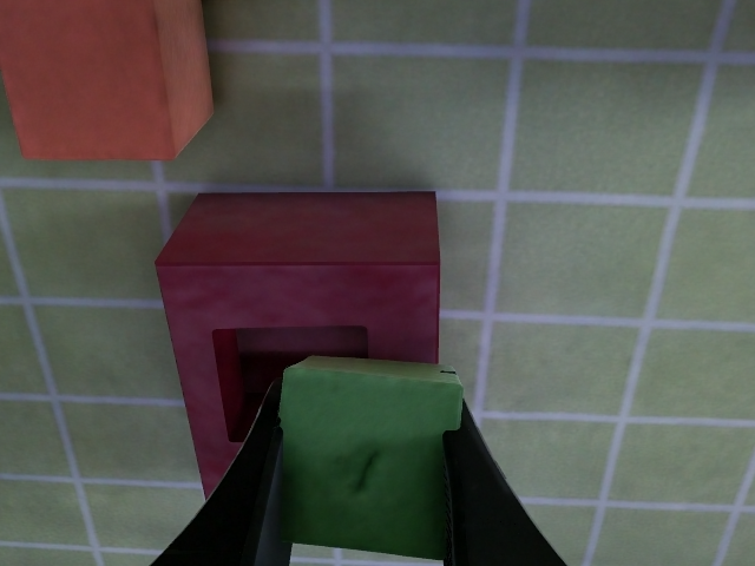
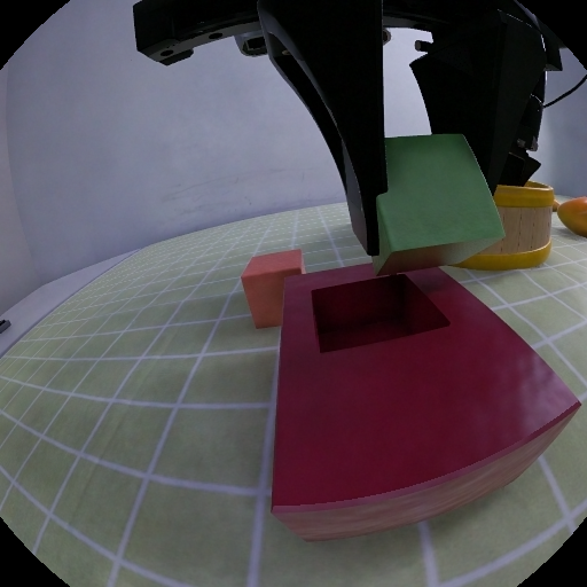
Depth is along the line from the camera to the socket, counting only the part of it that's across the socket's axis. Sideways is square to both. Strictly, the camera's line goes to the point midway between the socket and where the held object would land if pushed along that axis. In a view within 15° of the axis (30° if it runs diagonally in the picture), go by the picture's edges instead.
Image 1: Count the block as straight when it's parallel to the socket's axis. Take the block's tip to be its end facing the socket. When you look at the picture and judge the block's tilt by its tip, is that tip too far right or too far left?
The tip is too far right.

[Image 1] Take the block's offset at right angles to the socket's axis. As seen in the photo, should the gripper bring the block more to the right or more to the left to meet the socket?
It should bring it more to the left.

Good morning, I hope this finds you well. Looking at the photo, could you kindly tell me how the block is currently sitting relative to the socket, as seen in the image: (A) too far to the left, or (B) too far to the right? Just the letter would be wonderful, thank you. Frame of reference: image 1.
B

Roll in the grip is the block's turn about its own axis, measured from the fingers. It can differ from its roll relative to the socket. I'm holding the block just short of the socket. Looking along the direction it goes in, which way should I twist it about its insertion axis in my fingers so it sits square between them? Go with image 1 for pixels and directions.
Counterclockwise

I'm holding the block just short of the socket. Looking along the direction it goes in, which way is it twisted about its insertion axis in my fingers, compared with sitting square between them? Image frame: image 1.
Clockwise

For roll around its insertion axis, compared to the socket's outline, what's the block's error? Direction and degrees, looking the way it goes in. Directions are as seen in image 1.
Clockwise 6°

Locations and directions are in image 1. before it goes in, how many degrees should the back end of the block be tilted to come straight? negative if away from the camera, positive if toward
-34°

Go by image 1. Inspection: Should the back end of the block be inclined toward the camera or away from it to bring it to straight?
The back end should be inclined 34° away from the camera.
